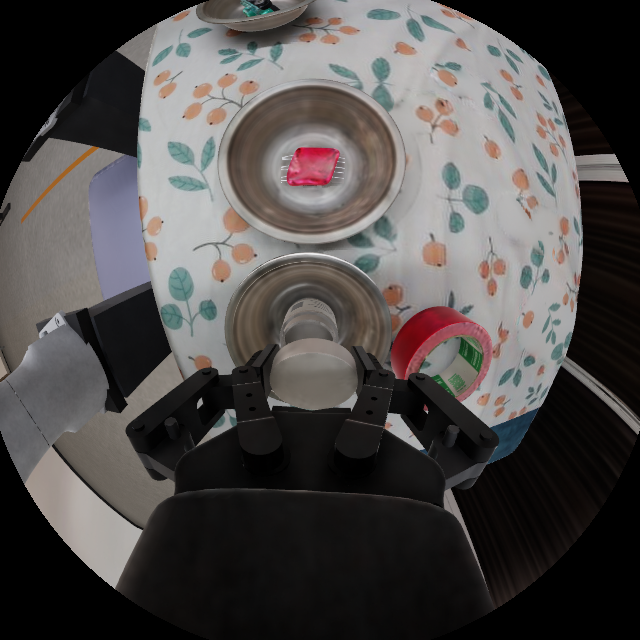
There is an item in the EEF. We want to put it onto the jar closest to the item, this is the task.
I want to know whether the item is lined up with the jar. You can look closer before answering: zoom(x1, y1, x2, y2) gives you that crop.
zoom(230, 290, 380, 440)
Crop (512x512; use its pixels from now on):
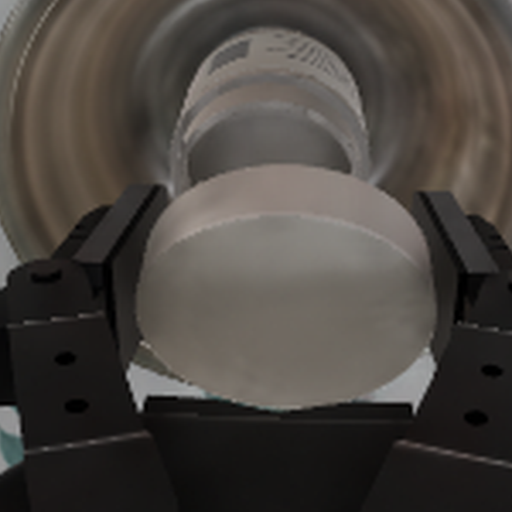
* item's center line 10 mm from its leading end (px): (285, 317)
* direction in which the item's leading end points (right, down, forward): [0.01, -0.56, 0.83]
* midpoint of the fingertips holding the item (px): (288, 239)
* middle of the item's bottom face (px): (287, 274)
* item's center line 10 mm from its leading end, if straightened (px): (286, 307)
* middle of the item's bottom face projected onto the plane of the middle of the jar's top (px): (289, 177)
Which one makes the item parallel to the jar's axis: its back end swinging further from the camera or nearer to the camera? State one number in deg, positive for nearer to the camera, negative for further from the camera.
13
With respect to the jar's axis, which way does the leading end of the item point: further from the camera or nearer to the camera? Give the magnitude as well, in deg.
nearer, 13°
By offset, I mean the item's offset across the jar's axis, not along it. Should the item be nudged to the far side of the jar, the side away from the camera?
Yes
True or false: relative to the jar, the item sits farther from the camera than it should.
False
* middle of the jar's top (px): (268, 189)
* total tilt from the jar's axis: 13°
